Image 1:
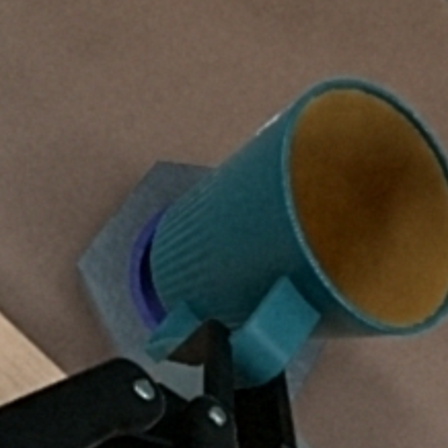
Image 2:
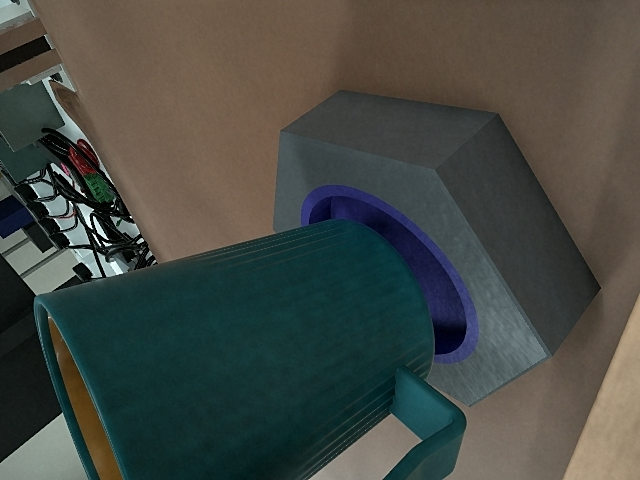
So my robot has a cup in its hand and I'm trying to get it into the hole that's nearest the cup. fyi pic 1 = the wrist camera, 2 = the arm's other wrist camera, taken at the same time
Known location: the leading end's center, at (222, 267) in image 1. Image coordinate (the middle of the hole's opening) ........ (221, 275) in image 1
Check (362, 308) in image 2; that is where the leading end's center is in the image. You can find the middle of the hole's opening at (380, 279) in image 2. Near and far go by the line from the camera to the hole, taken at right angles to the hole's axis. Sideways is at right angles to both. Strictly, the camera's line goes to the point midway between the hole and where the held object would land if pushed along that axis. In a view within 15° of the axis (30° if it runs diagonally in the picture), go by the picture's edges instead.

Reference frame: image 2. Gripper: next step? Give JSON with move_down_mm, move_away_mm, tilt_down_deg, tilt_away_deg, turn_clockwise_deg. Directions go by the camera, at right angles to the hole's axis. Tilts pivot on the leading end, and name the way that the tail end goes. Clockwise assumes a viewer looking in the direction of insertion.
{"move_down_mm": -3.2, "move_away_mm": 0.5, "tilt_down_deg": 15, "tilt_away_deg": 13, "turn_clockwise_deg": 0}
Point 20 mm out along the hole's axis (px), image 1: (232, 259)
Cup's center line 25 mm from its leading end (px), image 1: (255, 254)
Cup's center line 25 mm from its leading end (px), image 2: (308, 335)
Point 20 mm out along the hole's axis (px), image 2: (345, 313)
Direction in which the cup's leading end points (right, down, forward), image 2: [0.77, -0.28, 0.56]
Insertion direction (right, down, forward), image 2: [0.68, -0.58, 0.44]
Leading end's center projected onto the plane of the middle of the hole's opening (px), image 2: (386, 284)
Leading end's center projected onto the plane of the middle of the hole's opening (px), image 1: (215, 278)
